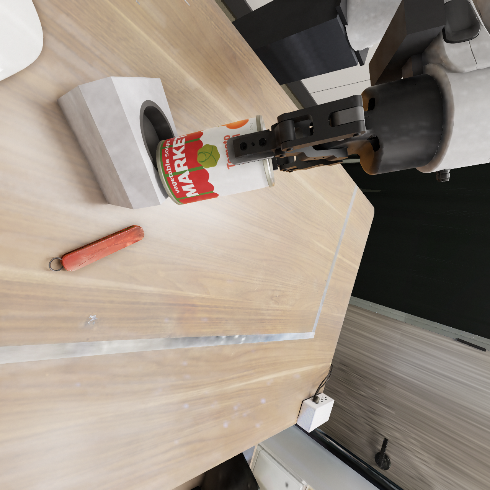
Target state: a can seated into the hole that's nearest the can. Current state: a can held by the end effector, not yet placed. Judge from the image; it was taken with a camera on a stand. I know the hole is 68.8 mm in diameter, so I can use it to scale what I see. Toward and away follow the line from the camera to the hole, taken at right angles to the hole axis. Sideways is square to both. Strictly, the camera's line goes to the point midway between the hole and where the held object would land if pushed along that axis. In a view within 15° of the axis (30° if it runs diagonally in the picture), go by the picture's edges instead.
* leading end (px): (172, 173)
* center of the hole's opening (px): (161, 142)
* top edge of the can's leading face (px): (162, 140)
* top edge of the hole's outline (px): (151, 105)
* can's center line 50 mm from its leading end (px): (218, 163)
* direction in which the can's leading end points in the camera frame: [-0.97, 0.16, 0.19]
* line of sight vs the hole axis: 66 deg
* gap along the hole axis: 5 mm
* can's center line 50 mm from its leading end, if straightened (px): (218, 164)
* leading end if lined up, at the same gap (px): (166, 141)
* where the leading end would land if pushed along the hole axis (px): (168, 174)
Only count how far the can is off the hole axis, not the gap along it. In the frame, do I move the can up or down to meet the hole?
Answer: up
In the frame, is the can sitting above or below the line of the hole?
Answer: Below
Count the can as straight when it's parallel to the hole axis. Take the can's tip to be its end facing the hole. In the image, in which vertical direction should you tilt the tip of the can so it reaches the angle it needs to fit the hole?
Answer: Up
